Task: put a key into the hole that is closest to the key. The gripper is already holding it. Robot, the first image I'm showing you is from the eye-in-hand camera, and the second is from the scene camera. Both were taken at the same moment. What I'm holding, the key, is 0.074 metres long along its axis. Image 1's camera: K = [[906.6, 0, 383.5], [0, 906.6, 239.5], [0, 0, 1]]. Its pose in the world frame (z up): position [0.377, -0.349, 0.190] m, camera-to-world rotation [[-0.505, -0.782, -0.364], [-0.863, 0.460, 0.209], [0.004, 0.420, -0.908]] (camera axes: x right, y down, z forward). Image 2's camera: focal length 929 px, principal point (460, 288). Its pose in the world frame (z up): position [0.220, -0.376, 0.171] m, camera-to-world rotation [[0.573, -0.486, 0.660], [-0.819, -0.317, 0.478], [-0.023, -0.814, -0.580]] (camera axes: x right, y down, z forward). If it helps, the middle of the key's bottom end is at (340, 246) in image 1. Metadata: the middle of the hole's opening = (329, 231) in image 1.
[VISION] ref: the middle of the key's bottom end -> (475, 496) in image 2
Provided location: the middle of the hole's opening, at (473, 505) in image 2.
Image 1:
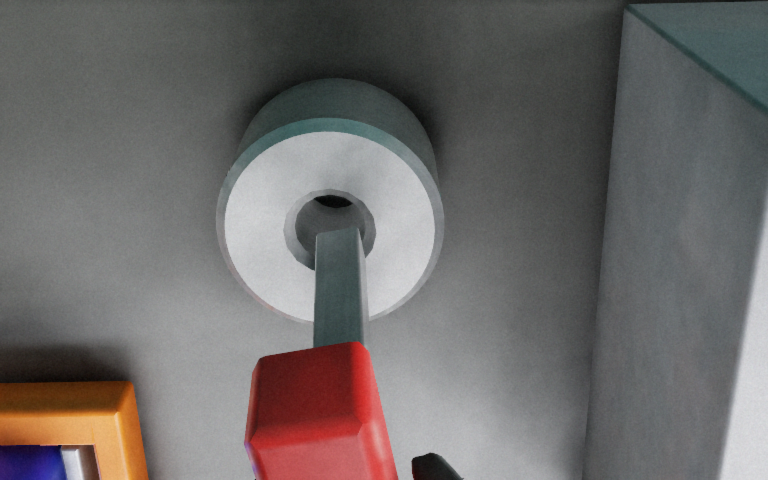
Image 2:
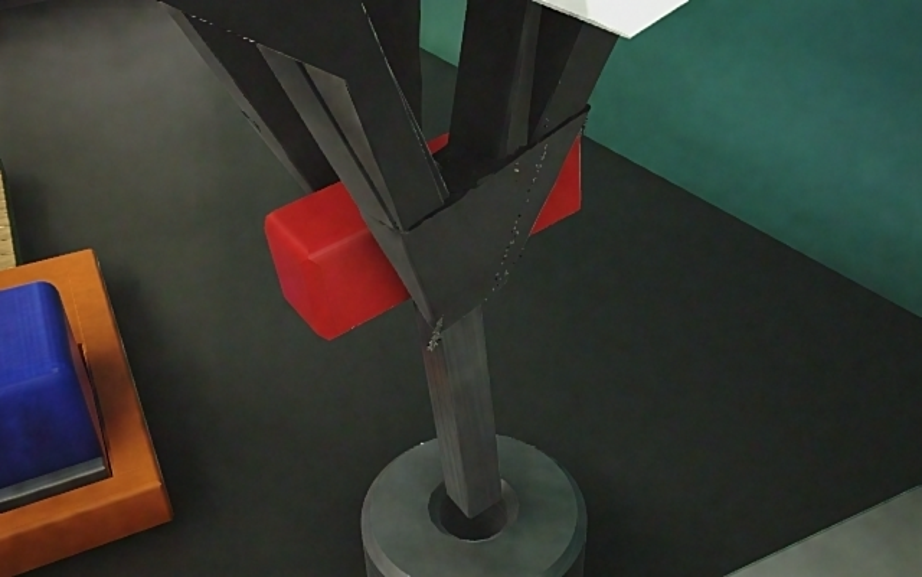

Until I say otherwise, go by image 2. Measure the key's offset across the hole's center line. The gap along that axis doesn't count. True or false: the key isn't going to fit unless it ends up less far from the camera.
False

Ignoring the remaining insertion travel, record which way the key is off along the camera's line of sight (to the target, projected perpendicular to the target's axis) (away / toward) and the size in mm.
Toward, 2.4 mm

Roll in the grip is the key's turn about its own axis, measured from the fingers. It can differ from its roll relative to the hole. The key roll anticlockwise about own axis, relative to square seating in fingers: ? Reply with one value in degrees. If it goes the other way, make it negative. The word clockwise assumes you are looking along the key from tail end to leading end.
-0.4

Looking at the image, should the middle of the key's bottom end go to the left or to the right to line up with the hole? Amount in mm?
Left, 0.3 mm

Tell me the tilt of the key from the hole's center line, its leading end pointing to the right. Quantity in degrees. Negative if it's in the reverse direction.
4.4

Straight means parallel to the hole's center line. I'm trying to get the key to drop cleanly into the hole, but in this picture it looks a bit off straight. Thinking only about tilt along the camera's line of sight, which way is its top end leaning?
Toward the camera

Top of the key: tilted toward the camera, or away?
Toward
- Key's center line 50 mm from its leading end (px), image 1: (344, 433)
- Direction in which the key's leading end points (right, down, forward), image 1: [-0.05, -0.51, 0.86]
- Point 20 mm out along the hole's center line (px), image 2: (471, 430)
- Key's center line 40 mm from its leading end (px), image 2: (452, 343)
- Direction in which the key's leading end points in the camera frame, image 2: [0.10, 0.76, 0.64]
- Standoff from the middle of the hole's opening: 5.2 mm
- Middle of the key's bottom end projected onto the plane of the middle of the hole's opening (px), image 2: (475, 515)
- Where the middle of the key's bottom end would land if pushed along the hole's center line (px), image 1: (342, 235)
